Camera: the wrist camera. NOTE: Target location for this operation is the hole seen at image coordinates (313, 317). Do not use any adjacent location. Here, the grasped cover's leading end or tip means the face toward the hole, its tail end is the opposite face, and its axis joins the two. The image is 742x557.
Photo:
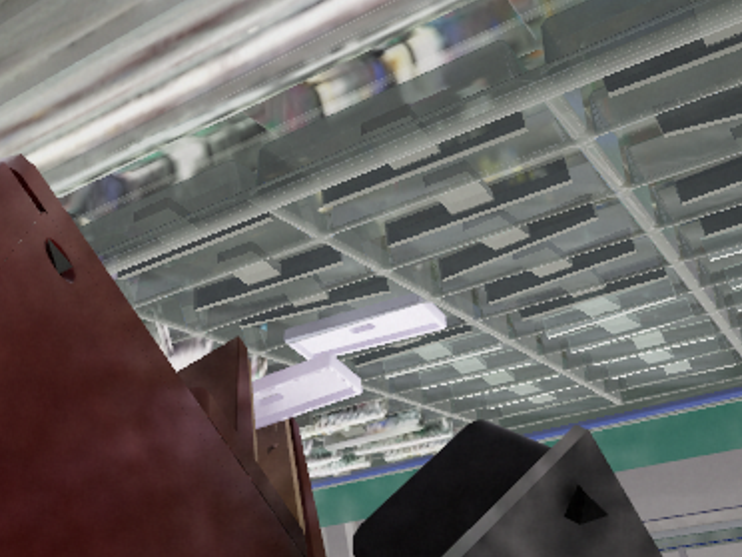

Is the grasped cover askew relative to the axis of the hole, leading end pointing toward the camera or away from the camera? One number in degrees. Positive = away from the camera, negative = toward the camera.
17
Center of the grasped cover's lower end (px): (269, 392)
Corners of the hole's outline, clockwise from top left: (204, 333), (379, 275), (425, 300), (260, 351)
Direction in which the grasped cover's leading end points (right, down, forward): [0.03, -0.71, 0.71]
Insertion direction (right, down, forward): [-0.11, -0.87, 0.48]
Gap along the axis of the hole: 14.4 mm
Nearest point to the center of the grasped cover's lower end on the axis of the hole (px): (325, 386)
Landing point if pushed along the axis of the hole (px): (260, 323)
